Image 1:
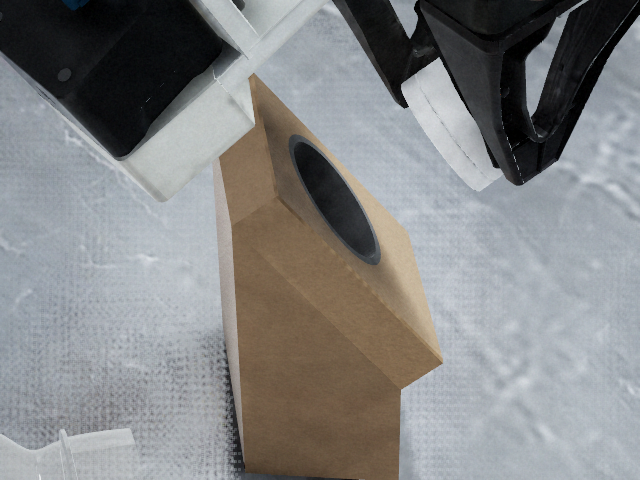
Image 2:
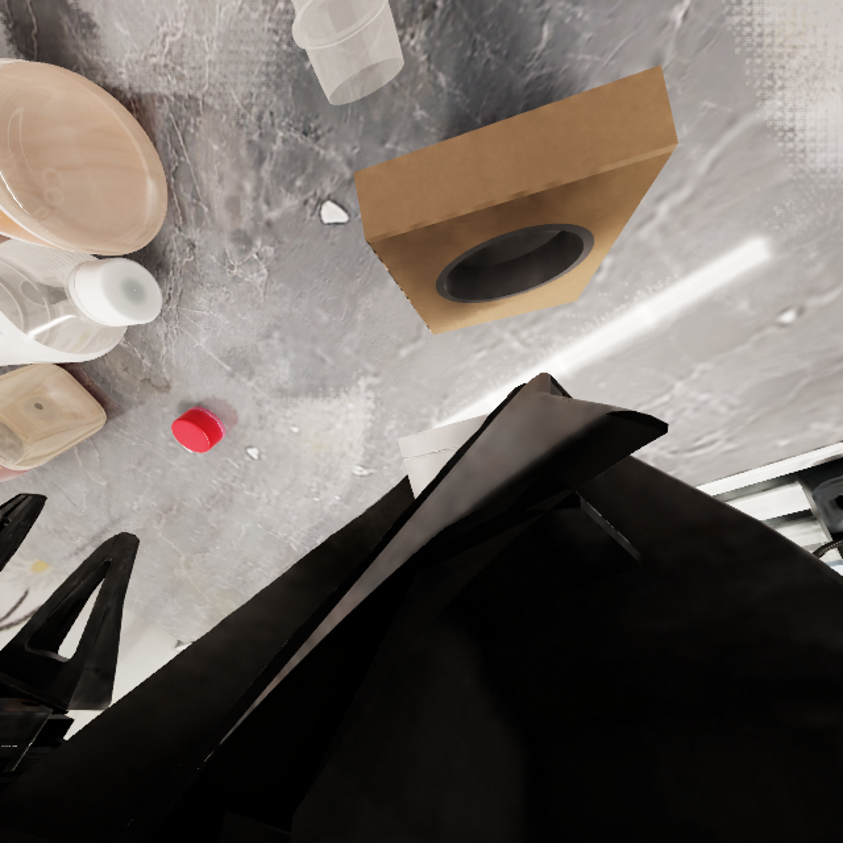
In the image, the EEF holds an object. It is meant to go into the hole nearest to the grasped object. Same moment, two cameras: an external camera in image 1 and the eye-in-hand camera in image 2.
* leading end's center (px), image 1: [440, 137]
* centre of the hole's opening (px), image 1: [335, 199]
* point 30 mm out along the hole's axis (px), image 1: [434, 133]
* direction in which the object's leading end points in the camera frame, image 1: [-0.79, 0.57, 0.20]
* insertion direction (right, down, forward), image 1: [-0.80, 0.53, 0.28]
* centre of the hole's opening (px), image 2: [510, 271]
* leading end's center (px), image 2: [464, 421]
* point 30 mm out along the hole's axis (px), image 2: [533, 389]
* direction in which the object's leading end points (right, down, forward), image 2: [-0.26, -0.96, 0.05]
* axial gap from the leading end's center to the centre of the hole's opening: 35 mm
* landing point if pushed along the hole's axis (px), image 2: [436, 272]
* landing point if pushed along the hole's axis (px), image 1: [320, 217]
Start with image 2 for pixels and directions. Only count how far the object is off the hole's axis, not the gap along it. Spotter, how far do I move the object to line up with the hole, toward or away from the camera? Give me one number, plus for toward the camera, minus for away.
-11 mm
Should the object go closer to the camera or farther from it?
Farther
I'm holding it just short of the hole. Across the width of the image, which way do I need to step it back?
To the right.
